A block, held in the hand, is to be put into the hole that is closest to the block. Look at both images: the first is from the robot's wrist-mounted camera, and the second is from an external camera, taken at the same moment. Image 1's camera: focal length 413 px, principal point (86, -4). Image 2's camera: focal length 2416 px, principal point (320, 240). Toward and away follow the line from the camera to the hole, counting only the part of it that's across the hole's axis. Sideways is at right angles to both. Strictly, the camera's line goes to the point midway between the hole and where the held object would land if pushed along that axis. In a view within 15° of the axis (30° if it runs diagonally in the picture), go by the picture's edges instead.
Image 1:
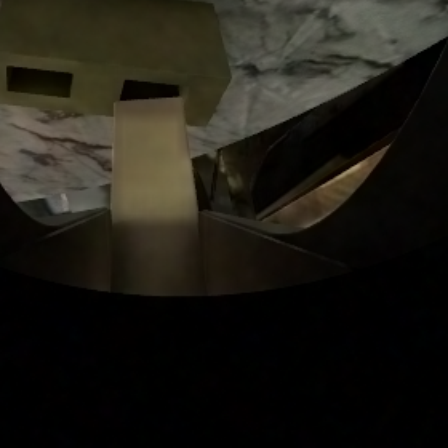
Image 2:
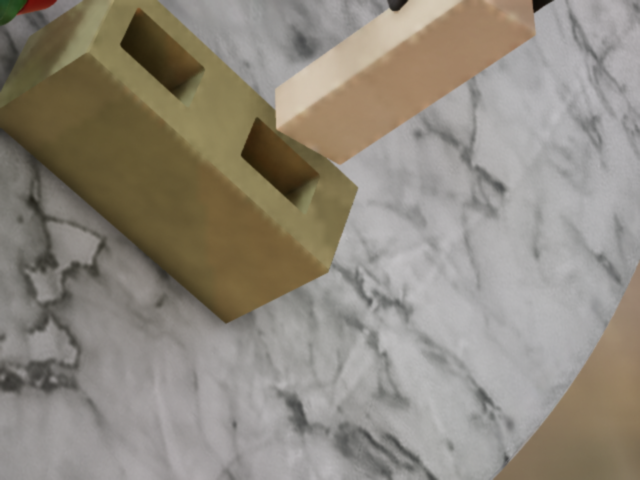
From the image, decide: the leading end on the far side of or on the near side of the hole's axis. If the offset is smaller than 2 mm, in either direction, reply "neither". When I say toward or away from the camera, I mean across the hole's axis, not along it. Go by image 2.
Far side
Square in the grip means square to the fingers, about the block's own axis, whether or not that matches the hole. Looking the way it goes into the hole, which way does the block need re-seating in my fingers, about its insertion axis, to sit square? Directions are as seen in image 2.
Clockwise
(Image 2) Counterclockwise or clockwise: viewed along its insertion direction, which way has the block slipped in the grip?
It has slipped counterclockwise in the grip.
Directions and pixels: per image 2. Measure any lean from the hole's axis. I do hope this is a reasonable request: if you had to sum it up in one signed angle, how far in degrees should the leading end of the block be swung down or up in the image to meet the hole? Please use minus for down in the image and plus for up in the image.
+4°
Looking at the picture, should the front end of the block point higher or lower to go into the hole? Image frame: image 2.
higher
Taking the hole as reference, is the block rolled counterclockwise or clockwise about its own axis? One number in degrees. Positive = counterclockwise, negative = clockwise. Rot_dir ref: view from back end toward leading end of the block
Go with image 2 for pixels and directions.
17
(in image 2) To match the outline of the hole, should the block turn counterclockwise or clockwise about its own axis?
Clockwise
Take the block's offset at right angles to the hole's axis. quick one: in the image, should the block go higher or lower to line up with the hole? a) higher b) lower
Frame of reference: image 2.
b
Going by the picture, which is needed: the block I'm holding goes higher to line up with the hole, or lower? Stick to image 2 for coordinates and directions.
lower
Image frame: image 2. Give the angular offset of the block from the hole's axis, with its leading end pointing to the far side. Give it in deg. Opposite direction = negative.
-5
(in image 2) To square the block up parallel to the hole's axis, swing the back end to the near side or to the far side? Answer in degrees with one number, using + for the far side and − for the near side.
-5
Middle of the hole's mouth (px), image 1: (153, 95)
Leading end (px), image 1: (149, 111)
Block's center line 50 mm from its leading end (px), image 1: (157, 254)
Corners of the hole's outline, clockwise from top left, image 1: (124, 79), (191, 86), (181, 111), (118, 103)
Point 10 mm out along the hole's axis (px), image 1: (155, 116)
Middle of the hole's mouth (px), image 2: (281, 165)
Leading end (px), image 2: (307, 127)
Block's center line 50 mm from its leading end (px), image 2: (434, 40)
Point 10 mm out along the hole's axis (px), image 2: (305, 152)
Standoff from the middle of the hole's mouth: 12 mm
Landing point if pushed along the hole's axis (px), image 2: (278, 144)
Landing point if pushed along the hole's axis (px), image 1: (148, 85)
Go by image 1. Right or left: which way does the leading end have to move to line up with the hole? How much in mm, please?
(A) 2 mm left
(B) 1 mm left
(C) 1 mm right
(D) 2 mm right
D
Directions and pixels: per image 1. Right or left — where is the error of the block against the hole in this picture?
Left
